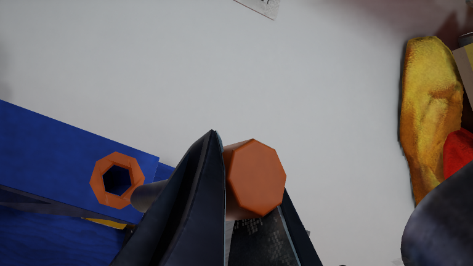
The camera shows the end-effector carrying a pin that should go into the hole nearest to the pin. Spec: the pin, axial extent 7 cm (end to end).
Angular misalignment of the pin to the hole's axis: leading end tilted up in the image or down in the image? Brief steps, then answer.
Leading end at x=137, y=199
50 mm back along its center line: x=216, y=185
If it were straight, that would be at x=203, y=200
The difference has a component of 14.7 px up in the image
At about 3.41 px/mm, that's 14.7 / 3.41 = 4.3 mm
Its tail end leans asin(4.3 / 50) = 5° that way, so its leading end points down in the image
=> down

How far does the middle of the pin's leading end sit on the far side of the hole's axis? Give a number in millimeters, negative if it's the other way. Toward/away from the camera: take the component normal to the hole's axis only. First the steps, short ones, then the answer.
Leading end at x=137, y=199, hole at x=117, y=180
Gap along the axis ≈ 26.1 mm
Pushed straight in, it lands at x=113, y=199
Its miss has a component of 4.9 px closer to the camera
Scale that way ≈ 2.36 px/mm
Offset = 4.9 / 2.36 = 2.1 mm
=> -2.1

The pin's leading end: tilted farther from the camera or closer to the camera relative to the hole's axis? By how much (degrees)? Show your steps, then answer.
If it were straight, the pin would be seen about 22° from end-on
It's seen about 28° from end-on
Its tail end leans 28 - 22 = 6° farther from the camera, so its leading end points closer to the camera
=> 6 degrees closer

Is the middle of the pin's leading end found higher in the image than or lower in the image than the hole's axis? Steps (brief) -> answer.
Leading end at x=137, y=199, hole at x=117, y=180
Gap along the axis ≈ 26.1 mm
Pushed straight in, it lands at x=113, y=199
Its miss has a component of 19.2 px down in the image
Scale that way ≈ 2.46 px/mm
Offset = 19.2 / 2.46 = 7.8 mm
=> lower
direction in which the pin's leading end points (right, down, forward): [-0.61, 0.18, 0.77]
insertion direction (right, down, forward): [-0.53, 0.10, 0.84]
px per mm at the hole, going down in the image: 2.5
